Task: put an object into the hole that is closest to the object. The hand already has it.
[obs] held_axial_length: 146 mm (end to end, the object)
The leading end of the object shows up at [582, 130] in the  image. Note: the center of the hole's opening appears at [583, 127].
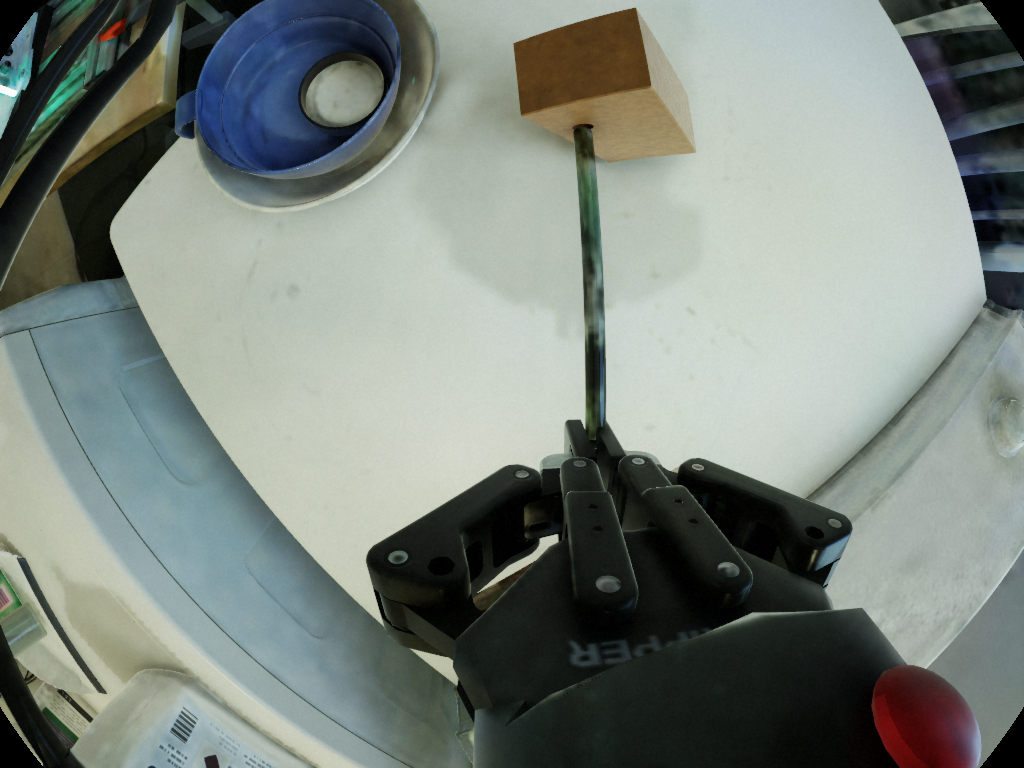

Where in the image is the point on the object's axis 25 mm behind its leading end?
[586, 180]
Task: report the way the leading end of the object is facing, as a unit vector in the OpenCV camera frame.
[-0.02, -1.00, -0.06]
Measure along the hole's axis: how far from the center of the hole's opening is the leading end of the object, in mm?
0.8 mm
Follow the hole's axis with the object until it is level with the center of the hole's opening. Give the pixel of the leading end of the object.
[582, 128]
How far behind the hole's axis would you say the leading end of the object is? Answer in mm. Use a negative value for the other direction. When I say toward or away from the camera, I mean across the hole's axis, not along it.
1.8
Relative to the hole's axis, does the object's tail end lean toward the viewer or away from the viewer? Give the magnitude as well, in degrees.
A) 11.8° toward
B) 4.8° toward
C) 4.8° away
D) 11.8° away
A
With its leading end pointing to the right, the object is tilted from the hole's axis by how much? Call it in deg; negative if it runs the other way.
1.2
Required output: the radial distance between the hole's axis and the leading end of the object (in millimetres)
1.9
